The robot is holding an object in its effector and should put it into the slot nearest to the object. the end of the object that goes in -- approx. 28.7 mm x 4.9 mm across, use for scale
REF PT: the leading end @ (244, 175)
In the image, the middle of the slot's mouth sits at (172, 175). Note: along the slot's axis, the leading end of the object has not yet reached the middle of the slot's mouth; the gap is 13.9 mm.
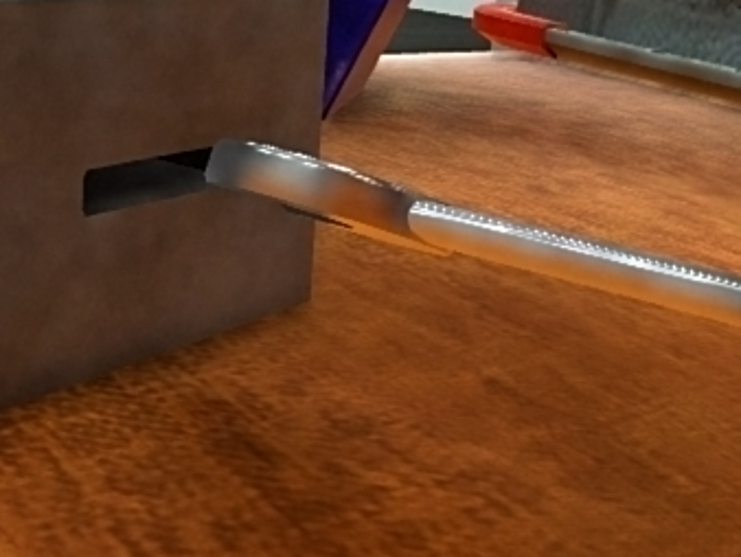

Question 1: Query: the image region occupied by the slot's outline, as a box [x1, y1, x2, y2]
[81, 139, 250, 218]
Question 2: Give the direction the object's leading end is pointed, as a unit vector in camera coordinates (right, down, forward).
[-0.79, -0.16, 0.59]
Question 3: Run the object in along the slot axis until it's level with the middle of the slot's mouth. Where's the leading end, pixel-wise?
(159, 154)
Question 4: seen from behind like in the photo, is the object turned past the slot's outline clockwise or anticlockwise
clockwise
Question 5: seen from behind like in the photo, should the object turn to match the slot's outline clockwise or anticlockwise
anticlockwise
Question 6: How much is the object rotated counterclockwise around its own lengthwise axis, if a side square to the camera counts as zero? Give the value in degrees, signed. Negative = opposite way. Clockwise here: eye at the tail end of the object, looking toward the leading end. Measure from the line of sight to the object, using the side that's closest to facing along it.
-4.4
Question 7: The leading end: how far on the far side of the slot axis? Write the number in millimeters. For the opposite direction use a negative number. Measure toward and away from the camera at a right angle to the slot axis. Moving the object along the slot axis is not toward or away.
-3
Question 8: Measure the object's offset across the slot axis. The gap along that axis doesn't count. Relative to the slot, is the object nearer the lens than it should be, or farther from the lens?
Nearer
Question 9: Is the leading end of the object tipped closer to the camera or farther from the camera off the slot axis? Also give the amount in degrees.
0.7° farther
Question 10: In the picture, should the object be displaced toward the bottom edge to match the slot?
Yes
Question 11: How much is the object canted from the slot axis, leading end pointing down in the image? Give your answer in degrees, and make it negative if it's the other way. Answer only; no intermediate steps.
-0.4
